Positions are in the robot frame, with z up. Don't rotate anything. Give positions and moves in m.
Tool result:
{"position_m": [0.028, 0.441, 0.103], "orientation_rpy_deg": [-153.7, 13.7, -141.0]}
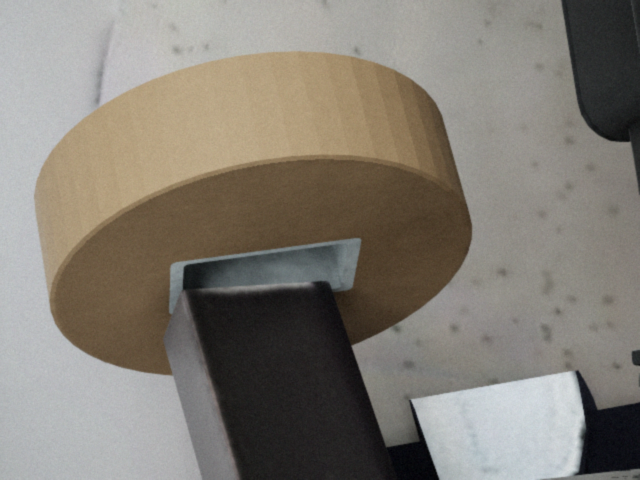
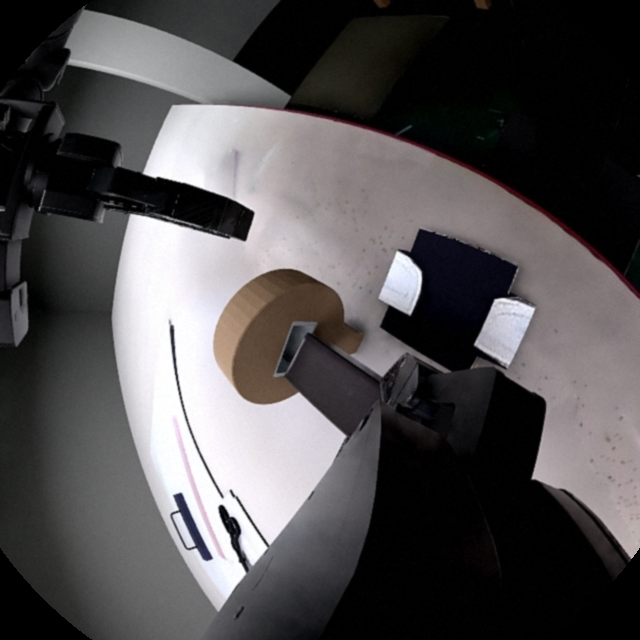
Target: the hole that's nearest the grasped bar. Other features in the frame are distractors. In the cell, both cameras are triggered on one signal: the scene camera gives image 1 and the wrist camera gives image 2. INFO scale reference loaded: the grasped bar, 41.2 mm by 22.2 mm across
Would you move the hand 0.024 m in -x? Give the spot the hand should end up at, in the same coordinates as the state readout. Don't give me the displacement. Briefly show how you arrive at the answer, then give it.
Now at [0.028, 0.441, 0.103]
Move by [-0.024, 0.000, 0.000]
x: 0.028 - 0.024 = 0.004
y: 0.441 + 0.000 = 0.441
z: 0.103 + 0.000 = 0.103
=> [0.004, 0.441, 0.103]
